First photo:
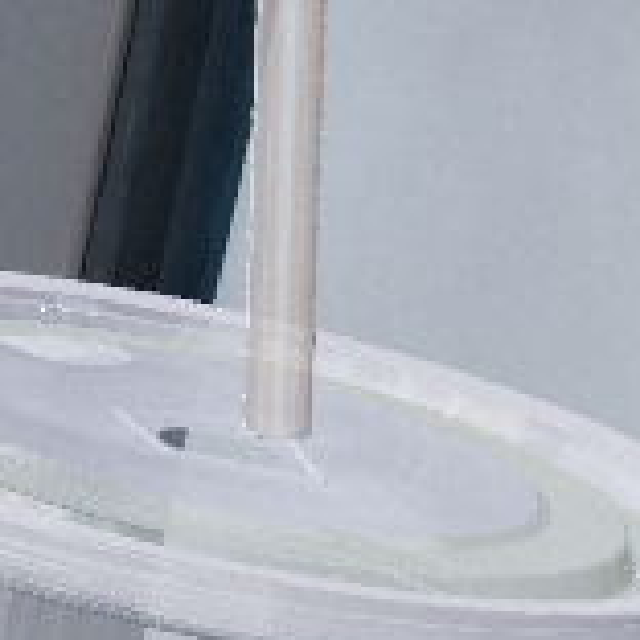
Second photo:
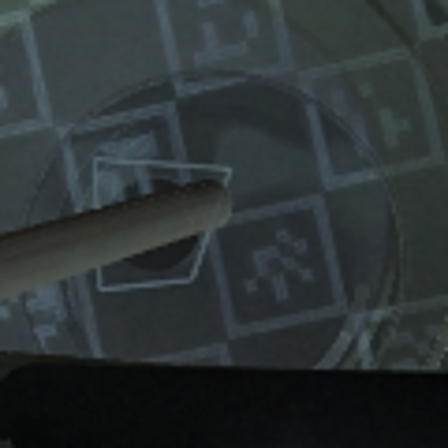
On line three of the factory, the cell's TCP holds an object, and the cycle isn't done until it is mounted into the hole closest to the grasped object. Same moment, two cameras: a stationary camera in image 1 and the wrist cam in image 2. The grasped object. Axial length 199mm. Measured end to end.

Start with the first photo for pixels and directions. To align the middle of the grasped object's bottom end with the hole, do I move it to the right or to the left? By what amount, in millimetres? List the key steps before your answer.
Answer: Leading end at (276, 434), hole at (237, 442)
Gap along the axis ≈ 2.7 mm
Pushed straight in, it lands at (270, 465)
Its miss has a component of 36.4 px to the right
Scale that way ≈ 11.67 px/mm
Offset = 36.4 / 11.67 = 3.1 mm
Answer: Left, 3.1 mm
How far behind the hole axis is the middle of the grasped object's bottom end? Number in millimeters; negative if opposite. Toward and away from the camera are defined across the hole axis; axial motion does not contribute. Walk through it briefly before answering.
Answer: Leading end at (276, 434), hole at (237, 442)
Gap along the axis ≈ 2.7 mm
Pushed straight in, it lands at (270, 465)
Its miss has a component of 15.6 px toward the viewer
Scale that way ≈ 2.7 px/mm
Offset = 15.6 / 2.7 = 5.8 mm
Answer: -5.8
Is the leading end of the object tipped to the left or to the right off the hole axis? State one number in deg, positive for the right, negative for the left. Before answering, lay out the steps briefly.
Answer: Leading end at (276, 434)
30 mm back along its center line: (289, 81)
If it were straight, that would be at (348, 93)
The difference has a component of 60.6 px to the left
At about 11.89 px/mm, that's 60.6 / 11.89 = 5.1 mm
Its back end leans asin(5.1 / 30) = 10° that way, so its leading end points to the right
Answer: +10
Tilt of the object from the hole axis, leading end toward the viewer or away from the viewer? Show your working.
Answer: If it were straight, the object would be seen about 77° from end-on
It's seen about 84° from end-on
Its back end leans 84 - 77 = 7° away from the viewer, so its leading end points toward the viewer
Answer: Toward
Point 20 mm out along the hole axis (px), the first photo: (284, 219)
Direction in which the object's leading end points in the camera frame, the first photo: [-0.04, 0.99, 0.10]
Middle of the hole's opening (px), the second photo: (154, 211)
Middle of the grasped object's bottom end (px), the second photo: (207, 203)
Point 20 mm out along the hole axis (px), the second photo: (138, 205)
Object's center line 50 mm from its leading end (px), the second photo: (84, 241)
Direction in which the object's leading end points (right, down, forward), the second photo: [0.33, -0.11, 0.94]
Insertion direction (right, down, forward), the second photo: [0.16, 0.00, 0.99]
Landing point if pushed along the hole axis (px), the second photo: (209, 204)
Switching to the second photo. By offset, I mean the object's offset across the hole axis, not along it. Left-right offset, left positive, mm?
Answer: -6.5 mm
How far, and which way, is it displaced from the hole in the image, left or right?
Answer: 6.5 mm right
